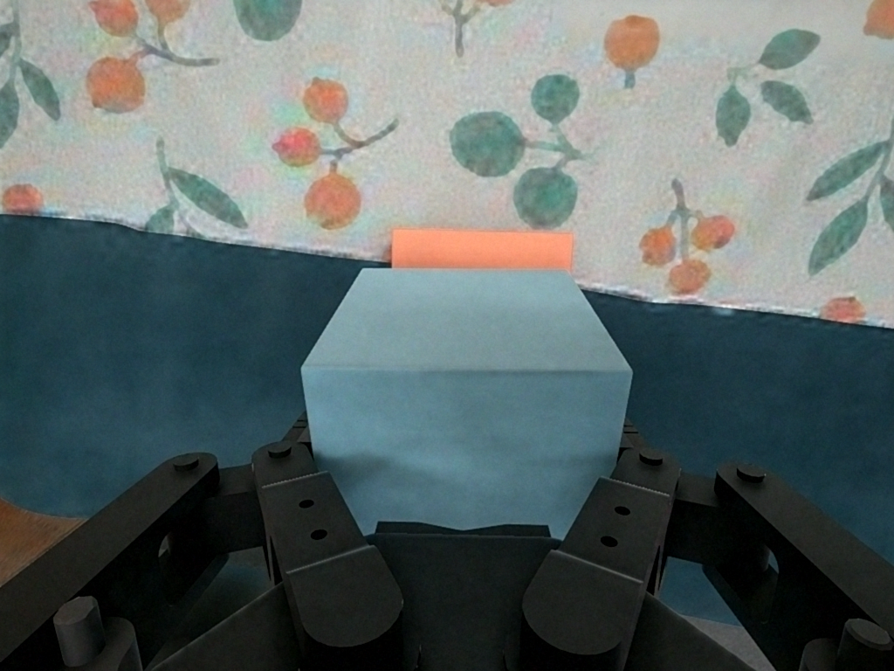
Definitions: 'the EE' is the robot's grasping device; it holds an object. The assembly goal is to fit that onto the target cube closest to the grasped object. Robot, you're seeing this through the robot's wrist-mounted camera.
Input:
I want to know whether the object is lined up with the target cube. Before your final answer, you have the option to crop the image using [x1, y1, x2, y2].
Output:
[280, 110, 760, 590]
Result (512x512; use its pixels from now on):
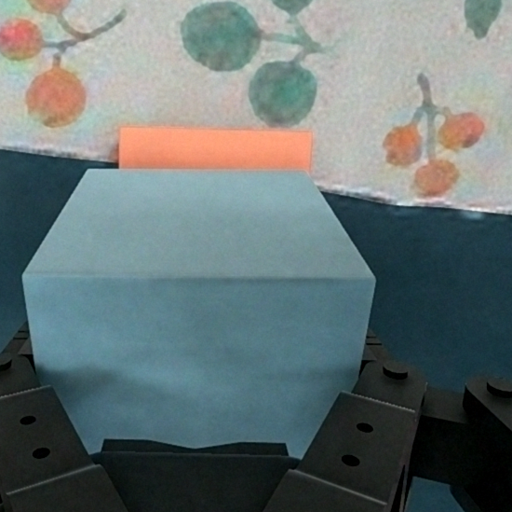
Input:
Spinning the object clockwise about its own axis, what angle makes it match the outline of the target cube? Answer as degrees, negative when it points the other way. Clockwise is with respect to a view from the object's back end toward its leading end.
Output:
1
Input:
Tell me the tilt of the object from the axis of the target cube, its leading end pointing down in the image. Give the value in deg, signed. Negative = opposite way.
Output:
-14
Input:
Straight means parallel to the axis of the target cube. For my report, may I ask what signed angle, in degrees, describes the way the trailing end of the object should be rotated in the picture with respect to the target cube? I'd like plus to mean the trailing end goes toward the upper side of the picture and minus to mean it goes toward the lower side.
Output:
+14°
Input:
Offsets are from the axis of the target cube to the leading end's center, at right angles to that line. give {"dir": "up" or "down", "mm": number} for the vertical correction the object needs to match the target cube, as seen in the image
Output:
{"dir": "up", "mm": 12.1}
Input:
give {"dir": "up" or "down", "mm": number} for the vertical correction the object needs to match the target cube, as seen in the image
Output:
{"dir": "up", "mm": 12.1}
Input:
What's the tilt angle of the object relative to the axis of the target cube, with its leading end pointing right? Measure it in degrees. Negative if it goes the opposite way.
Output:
-1
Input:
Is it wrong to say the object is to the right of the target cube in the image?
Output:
Yes
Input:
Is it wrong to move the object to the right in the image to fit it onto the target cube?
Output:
No
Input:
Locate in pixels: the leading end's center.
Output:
(195, 266)
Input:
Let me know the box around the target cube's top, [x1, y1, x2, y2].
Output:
[116, 124, 315, 318]
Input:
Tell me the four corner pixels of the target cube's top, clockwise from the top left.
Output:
(117, 124), (315, 129), (301, 318), (116, 310)
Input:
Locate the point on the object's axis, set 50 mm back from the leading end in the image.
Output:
(194, 358)
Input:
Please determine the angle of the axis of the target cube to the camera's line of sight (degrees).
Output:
9°
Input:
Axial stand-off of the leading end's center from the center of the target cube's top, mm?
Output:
Unclear from nearly end-on: about 10 to 30 mm. A side view would help.
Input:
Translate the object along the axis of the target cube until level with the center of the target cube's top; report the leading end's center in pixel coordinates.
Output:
(195, 255)
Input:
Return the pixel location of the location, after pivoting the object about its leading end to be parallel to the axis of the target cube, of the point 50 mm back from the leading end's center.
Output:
(192, 314)
